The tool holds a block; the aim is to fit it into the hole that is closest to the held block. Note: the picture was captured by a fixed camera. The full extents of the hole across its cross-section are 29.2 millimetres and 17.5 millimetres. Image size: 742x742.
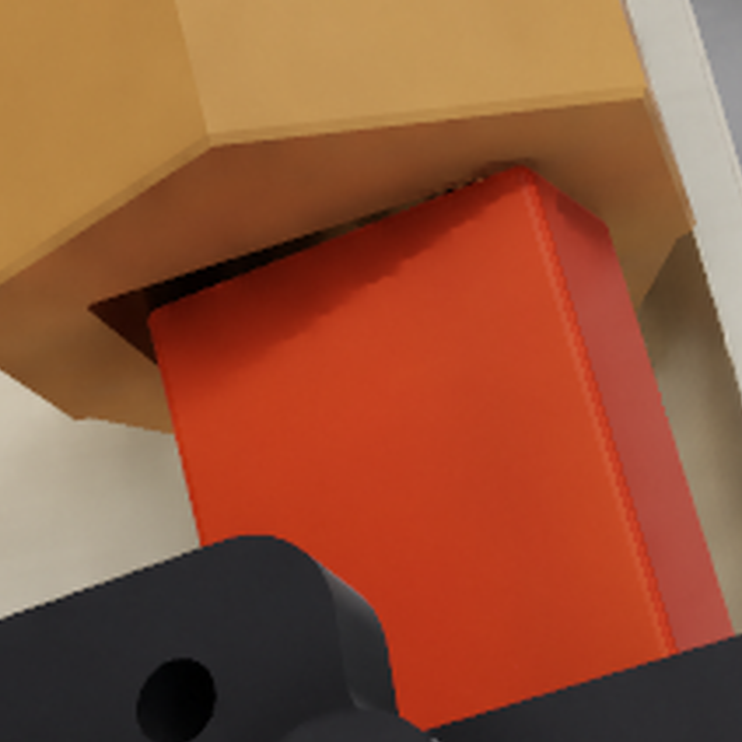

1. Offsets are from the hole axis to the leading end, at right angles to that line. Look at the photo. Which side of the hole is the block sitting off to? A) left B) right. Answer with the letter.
B
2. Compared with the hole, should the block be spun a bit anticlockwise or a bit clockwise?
clockwise
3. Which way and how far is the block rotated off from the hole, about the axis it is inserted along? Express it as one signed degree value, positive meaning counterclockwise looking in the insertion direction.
+11°
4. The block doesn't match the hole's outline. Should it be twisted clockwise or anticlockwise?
clockwise
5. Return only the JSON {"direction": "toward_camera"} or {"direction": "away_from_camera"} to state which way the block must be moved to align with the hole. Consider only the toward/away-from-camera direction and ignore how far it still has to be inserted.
{"direction": "away_from_camera"}
